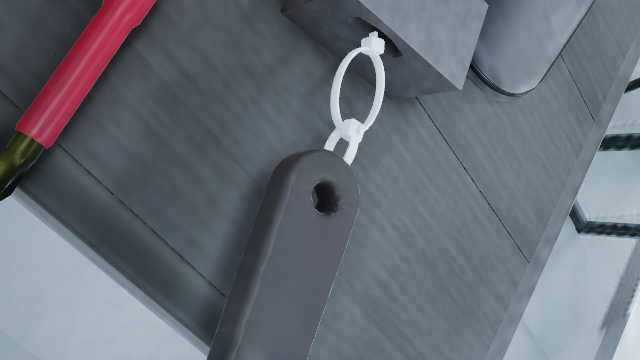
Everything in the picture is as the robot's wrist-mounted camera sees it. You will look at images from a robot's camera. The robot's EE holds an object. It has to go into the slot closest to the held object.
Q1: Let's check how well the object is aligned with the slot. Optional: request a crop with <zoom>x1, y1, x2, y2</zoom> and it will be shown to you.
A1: <zoom>260, 0, 520, 260</zoom>
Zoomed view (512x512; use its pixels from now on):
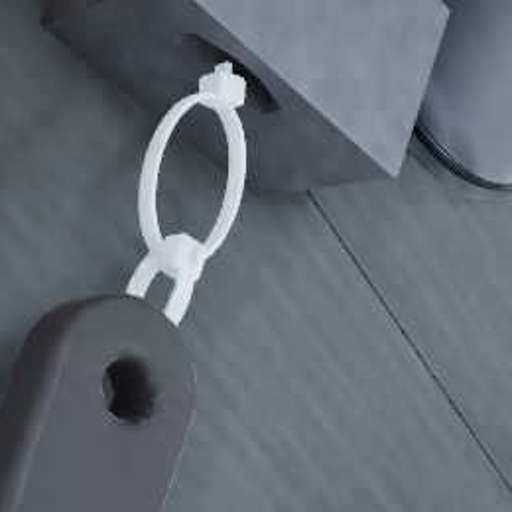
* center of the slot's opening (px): x=228, y=75
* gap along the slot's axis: 0.000 m
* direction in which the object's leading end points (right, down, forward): [0.31, -0.90, 0.30]

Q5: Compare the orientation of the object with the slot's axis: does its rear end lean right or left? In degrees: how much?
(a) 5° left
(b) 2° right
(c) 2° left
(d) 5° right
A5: b

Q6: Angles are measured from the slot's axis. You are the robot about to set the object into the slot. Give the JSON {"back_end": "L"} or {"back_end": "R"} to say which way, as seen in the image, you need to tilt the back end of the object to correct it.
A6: {"back_end": "L"}

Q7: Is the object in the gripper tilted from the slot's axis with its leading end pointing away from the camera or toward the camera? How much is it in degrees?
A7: away, 2°
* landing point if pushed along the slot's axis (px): x=230, y=68
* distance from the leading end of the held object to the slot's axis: 0.002 m
